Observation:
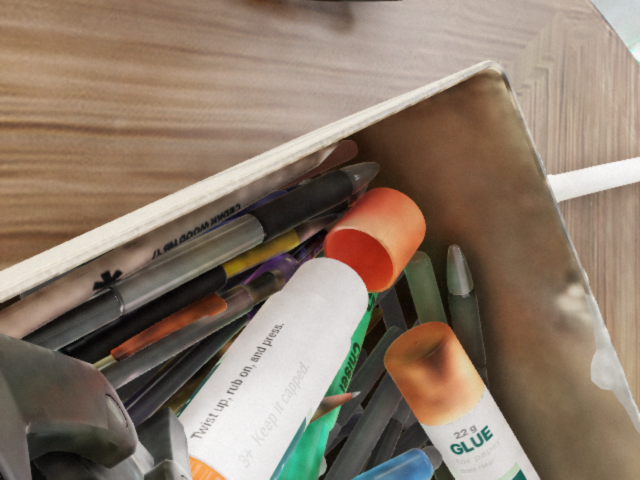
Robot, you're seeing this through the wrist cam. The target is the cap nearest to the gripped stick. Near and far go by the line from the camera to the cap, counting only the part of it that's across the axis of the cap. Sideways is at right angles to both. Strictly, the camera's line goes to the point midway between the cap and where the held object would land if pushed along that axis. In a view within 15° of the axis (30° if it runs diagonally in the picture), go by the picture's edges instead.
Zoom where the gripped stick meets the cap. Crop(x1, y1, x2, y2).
crop(100, 100, 480, 480)
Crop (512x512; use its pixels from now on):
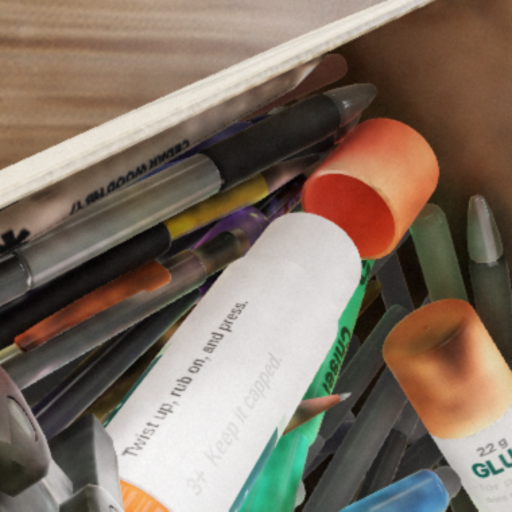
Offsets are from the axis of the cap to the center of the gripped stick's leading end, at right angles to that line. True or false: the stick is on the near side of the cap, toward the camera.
True
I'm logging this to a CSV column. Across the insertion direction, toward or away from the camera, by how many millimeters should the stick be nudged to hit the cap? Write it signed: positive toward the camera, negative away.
-5
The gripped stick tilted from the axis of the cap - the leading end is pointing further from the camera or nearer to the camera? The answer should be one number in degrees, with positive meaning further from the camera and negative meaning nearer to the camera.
10
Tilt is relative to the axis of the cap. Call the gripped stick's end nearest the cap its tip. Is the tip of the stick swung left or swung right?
It's swung left.
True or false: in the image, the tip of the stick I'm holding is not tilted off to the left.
False
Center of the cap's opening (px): (349, 215)
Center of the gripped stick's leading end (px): (310, 259)
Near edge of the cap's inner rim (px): (371, 187)
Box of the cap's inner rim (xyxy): [304, 173, 395, 256]
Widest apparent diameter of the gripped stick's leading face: 108 px
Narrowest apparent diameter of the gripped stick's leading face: 83 px
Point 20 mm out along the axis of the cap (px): (308, 266)
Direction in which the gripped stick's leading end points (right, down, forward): [0.37, -0.47, 0.80]
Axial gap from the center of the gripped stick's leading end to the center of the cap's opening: 22 mm
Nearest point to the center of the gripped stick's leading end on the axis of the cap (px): (303, 273)
